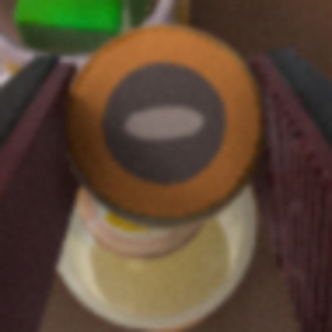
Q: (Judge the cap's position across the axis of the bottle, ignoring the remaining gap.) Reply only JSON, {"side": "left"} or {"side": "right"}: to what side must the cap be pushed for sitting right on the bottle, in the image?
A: {"side": "left"}
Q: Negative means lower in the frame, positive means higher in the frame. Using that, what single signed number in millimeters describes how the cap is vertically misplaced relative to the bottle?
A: -3 mm
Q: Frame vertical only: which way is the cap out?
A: Toward the bottom
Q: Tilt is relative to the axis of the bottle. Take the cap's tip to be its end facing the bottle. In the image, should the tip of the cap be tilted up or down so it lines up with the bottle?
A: down
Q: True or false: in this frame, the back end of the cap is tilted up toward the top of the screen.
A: False
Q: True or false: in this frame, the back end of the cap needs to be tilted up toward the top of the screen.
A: True
